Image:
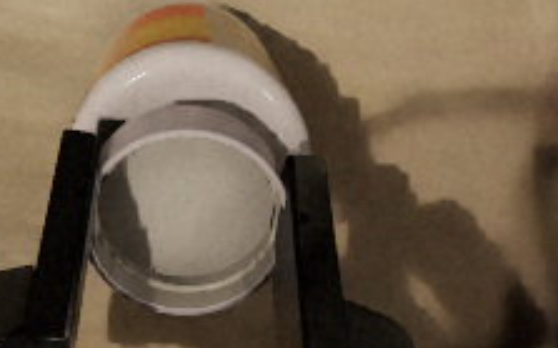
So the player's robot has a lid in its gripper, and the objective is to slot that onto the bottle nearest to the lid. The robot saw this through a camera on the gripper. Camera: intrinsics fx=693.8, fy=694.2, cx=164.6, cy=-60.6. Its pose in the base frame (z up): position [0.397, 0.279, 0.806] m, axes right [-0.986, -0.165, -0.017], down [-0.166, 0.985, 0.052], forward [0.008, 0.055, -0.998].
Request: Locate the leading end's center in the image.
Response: (184, 191)

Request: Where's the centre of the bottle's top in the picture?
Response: (189, 174)

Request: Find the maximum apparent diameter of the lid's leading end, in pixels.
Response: 192 px

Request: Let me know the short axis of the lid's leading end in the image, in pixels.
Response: 169 px

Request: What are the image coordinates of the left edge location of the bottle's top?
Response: (70, 177)

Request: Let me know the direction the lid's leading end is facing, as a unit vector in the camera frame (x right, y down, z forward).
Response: [0.00, -0.23, 0.97]

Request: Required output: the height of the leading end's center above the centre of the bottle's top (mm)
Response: 7.7 mm

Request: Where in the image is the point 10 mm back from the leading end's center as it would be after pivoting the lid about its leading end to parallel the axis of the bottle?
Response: (185, 213)

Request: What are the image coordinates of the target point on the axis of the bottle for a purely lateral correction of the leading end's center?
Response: (190, 188)

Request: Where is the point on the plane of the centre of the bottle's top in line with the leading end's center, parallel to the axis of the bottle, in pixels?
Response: (184, 176)

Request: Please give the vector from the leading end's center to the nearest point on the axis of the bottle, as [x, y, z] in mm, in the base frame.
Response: [-1.0, -0.7, 0.0]

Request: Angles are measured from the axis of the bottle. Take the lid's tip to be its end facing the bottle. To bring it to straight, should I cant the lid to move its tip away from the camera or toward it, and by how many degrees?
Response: Tip away from the camera, 10.5°

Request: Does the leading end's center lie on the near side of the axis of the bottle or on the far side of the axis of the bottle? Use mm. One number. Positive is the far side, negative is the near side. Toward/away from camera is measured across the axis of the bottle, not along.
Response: +0.5

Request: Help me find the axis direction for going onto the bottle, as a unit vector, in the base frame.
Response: [0.00, 0.00, -1.00]

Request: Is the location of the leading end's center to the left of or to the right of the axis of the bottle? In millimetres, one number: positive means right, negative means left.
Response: -1.1

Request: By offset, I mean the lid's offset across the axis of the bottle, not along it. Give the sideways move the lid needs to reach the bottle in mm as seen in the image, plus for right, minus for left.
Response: +1.1 mm
